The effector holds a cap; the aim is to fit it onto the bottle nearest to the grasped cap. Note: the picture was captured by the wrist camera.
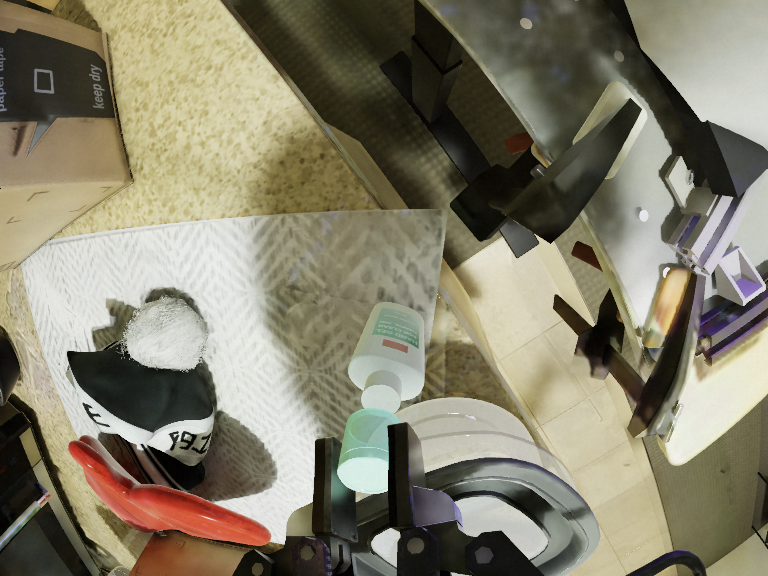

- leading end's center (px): (374, 427)
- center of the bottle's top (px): (380, 401)
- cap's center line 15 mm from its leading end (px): (371, 455)
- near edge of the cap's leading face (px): (378, 407)
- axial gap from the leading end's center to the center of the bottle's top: 0.0194 m
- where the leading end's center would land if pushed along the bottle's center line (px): (379, 400)
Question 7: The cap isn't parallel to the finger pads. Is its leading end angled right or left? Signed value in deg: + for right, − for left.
0
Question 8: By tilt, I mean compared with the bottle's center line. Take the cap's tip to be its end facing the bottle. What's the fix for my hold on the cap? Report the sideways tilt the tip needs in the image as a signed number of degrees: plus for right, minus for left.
4°
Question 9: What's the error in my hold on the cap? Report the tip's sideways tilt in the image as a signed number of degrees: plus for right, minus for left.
-4°
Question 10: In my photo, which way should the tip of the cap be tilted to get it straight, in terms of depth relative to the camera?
Away from the camera
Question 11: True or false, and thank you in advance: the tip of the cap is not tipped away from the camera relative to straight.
True
